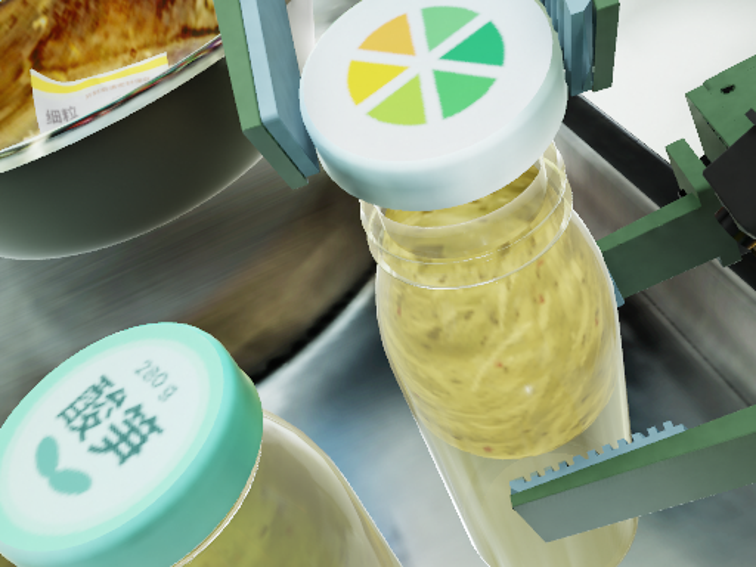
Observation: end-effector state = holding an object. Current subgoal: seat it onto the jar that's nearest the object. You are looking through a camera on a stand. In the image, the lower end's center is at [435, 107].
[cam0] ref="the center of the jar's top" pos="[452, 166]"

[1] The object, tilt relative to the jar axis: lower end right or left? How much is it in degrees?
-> 0°
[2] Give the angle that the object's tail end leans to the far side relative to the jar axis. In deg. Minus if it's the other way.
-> -16
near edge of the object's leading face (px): [463, 206]
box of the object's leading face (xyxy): [314, 16, 567, 213]
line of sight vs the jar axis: 56°
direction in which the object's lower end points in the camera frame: [0.26, 0.48, 0.84]
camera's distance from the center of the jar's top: 16.0 cm
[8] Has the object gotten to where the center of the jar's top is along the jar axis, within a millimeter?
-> no
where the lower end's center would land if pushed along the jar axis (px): [453, 168]
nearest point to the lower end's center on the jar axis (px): [435, 105]
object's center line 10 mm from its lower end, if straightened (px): [423, 63]
